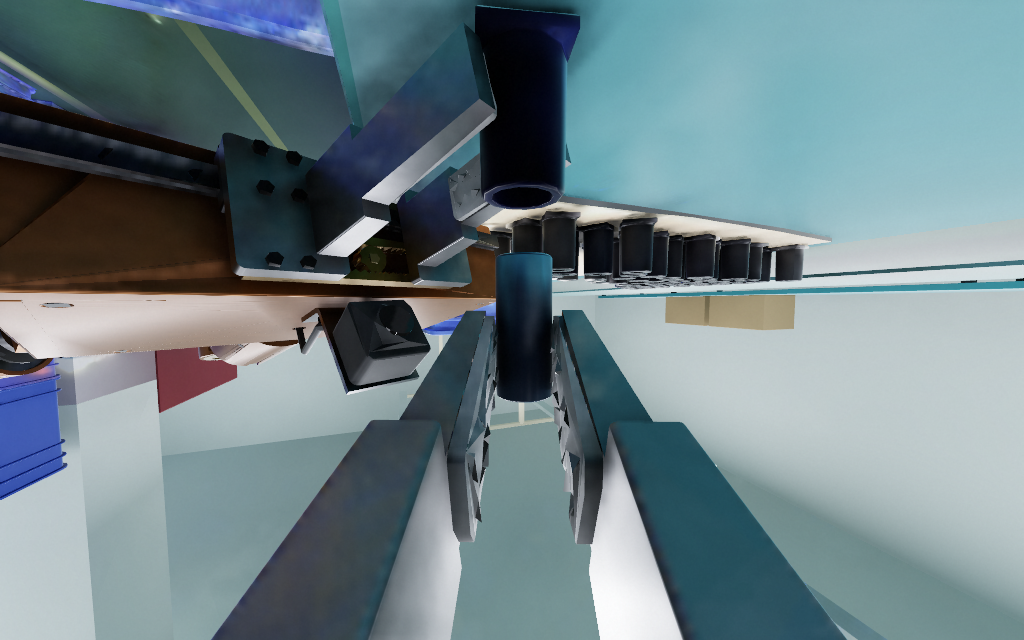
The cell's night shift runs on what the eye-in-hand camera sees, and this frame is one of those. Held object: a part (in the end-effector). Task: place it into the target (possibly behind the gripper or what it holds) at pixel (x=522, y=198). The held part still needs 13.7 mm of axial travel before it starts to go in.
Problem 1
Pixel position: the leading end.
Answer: [523, 256]
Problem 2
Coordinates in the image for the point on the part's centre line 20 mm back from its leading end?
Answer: [524, 346]
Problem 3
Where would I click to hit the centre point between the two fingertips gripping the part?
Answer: [523, 344]
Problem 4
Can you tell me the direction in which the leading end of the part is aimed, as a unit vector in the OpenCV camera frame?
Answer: [0.00, -1.00, -0.04]
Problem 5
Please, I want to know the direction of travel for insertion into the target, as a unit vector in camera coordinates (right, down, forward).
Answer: [0.00, -1.00, -0.06]
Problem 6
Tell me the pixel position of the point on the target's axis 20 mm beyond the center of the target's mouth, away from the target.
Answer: [522, 285]
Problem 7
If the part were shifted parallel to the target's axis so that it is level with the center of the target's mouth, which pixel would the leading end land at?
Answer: [523, 193]
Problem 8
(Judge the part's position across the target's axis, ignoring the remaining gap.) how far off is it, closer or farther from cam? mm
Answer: closer, 3.5 mm
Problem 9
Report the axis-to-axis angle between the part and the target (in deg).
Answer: 0.9
